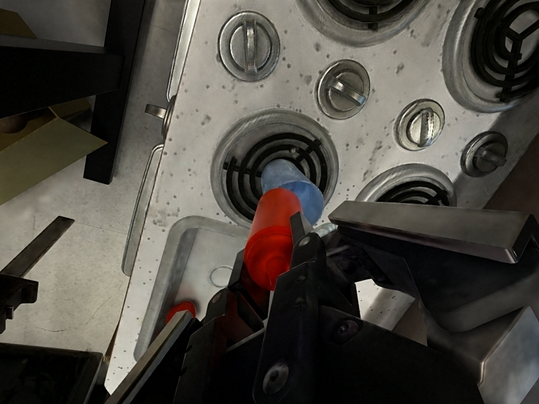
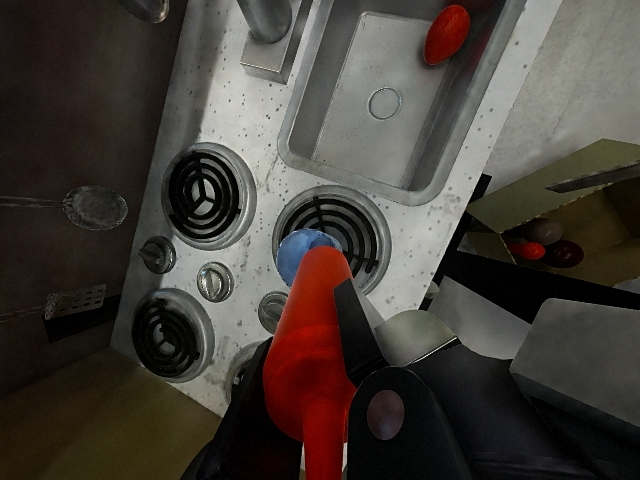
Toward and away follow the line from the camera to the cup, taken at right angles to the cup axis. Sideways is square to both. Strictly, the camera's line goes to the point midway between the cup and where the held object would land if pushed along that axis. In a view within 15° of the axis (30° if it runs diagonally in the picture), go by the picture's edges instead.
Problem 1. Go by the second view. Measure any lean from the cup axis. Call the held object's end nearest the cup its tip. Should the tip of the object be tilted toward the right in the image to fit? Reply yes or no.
yes
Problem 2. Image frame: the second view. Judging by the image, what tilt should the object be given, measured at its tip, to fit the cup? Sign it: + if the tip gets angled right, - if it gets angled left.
11°
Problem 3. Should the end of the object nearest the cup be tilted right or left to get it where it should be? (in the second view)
right
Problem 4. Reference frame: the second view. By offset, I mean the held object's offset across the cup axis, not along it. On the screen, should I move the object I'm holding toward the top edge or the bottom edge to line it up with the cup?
top
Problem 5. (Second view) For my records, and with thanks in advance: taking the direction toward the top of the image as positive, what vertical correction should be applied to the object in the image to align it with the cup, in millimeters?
+3 mm
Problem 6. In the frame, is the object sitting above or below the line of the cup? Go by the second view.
Below
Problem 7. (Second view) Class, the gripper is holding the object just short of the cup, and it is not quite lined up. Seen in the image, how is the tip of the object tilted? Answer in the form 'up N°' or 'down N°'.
up 10°
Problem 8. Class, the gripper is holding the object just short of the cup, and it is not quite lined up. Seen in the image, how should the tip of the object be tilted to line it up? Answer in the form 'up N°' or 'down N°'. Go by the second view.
down 10°
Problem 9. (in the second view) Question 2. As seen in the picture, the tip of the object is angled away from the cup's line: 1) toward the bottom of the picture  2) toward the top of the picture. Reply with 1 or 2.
2
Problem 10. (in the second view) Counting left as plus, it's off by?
-14 mm
